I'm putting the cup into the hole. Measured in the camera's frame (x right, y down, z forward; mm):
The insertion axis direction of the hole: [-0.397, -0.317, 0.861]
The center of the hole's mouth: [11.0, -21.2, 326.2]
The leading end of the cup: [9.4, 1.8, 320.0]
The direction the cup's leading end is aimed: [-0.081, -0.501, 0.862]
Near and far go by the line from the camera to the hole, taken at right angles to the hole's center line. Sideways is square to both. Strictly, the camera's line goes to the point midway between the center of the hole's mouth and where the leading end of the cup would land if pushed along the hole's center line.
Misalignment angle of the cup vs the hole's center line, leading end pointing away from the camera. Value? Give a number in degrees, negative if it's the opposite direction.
9
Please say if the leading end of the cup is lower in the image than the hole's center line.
Yes
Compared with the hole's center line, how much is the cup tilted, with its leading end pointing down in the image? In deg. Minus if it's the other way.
-19
